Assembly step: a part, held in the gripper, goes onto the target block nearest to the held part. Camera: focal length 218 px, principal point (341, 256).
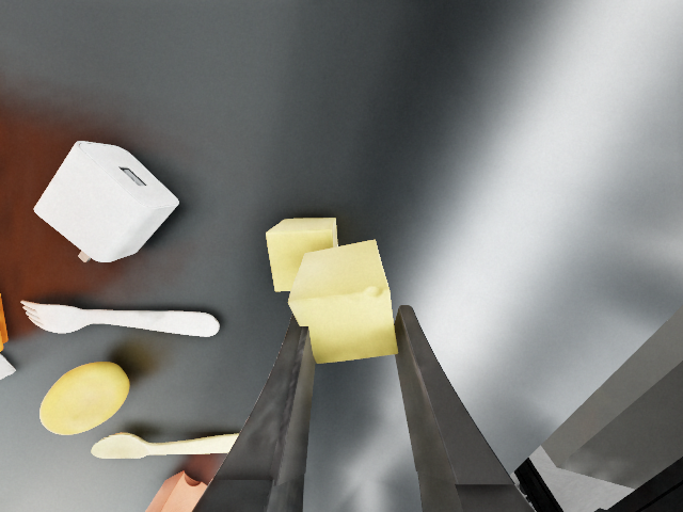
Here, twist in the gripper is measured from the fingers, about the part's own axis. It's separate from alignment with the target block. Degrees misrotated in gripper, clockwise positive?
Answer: -10°

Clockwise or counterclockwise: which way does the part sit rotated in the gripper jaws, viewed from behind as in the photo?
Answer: Counterclockwise

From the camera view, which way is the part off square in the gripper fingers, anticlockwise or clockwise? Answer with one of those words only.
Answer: anticlockwise

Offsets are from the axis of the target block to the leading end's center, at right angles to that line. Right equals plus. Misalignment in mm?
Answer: 24.2 mm

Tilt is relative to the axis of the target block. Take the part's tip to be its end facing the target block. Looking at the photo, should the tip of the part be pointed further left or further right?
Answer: It should be pointed further right.

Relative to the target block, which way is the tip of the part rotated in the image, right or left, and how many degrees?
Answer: Left, 5 degrees

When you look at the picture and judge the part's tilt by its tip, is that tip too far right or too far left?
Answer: The tip is too far left.

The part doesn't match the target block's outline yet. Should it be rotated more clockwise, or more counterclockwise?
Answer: It should be rotated more clockwise.

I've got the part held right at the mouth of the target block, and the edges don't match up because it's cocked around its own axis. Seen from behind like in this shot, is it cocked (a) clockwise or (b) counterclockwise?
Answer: b

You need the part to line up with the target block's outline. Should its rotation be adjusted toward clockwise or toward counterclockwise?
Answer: It should be adjusted toward clockwise.

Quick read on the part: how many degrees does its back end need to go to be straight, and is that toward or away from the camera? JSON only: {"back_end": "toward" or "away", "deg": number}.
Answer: {"back_end": "toward", "deg": 11}

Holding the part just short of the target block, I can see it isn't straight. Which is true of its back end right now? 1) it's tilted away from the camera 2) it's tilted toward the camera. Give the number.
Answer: 1

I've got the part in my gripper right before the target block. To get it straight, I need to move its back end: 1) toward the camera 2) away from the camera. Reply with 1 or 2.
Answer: 1
